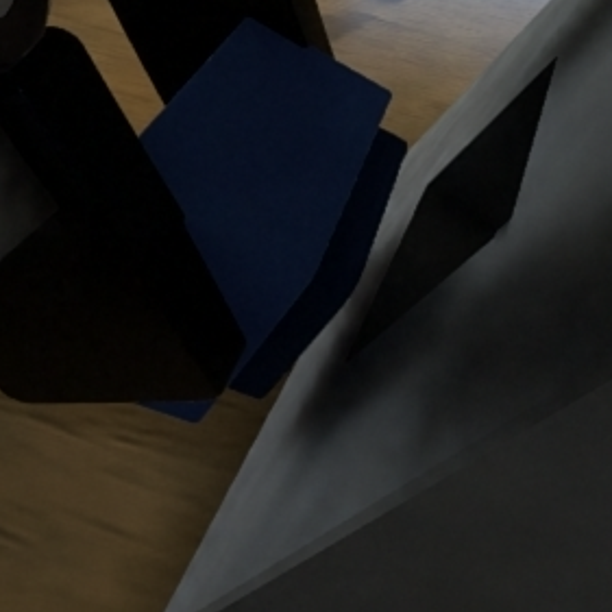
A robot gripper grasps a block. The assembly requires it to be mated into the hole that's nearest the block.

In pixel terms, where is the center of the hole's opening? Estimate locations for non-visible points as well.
[457, 200]
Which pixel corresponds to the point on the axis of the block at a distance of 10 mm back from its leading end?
[260, 228]
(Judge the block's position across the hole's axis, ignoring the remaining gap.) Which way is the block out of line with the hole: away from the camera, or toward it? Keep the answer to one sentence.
It is out of line away from the camera.
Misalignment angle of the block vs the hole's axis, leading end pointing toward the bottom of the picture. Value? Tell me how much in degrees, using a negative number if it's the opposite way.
-6
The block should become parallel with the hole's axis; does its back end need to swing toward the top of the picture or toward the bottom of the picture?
up
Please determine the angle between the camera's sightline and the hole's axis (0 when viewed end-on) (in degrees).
77
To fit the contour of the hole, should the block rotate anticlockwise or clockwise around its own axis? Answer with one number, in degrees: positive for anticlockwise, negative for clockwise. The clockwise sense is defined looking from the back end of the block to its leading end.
-3
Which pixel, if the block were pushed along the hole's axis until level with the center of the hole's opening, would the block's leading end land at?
[383, 290]
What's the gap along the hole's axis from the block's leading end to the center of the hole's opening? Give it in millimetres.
6.6 mm
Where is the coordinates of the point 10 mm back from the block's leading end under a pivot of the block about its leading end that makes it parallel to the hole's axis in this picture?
[266, 221]
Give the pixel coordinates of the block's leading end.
[338, 264]
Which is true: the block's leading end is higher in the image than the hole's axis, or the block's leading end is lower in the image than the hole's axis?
lower
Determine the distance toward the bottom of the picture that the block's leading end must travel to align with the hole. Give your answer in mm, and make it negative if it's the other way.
-14.1
